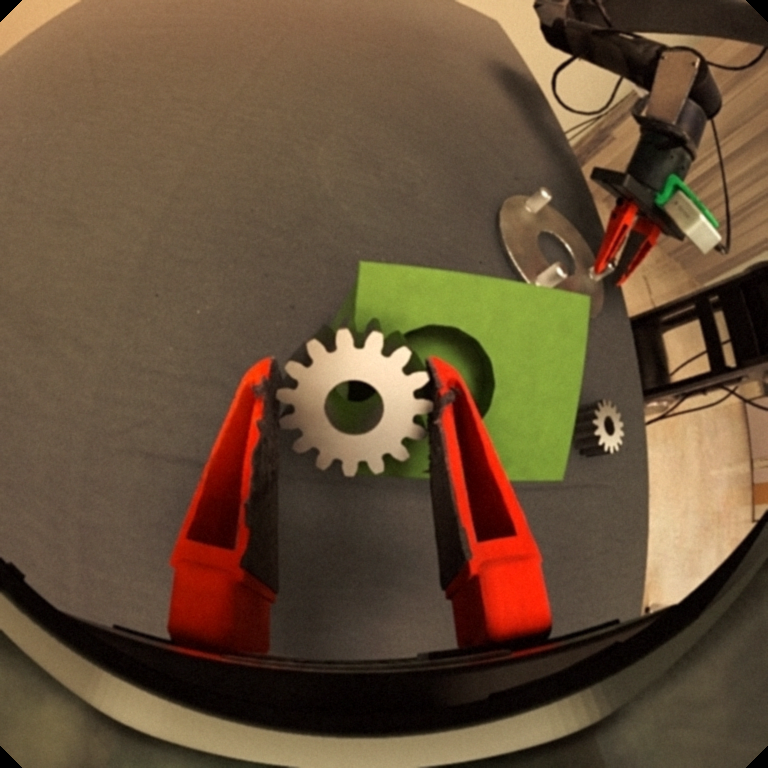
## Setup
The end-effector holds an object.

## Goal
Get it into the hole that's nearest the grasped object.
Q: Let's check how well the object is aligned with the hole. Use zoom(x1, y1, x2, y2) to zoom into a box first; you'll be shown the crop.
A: zoom(120, 150, 520, 550)
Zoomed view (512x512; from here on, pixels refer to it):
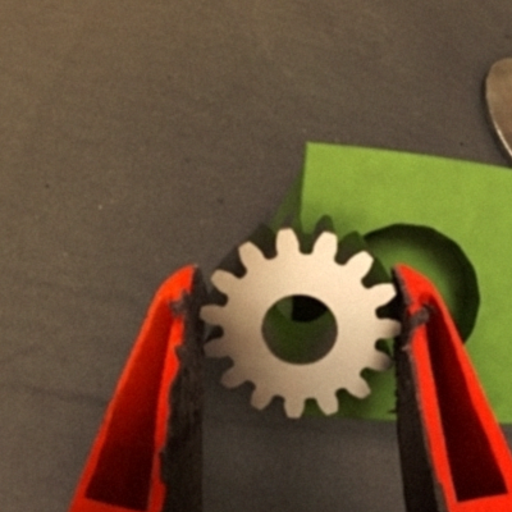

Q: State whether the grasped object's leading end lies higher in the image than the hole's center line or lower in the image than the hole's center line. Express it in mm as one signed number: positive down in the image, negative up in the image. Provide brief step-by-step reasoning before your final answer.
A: Leading end at x=303, y=294, hole at x=405, y=302
Gap along the axis ≈ 9.0 mm
Pushed straight in, it lands at x=304, y=290
Its miss has a component of 12.6 px up in the image
Scale that way ≈ 3.59 px/mm
Offset = 12.6 / 3.59 = 3.5 mm
Answer: -3.5

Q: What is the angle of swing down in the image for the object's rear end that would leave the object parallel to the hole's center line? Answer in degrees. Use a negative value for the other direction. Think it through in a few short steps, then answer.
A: Leading end at x=303, y=294
20 mm back along its center line: x=300, y=321
If it were straight, that would be at x=299, y=307
The difference has a component of 14.1 px down in the image
At about 4.6 px/mm, that's 14.1 / 4.6 = 3.1 mm
Its rear end leans asin(3.1 / 20) = 9° that way, so its leading end points up in the image
Answer: -9

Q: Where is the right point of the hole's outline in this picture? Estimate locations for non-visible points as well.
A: x=480, y=301

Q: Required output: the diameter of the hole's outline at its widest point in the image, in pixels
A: 155

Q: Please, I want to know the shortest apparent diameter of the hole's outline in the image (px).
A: 149

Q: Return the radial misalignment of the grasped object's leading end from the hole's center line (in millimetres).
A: 28.6
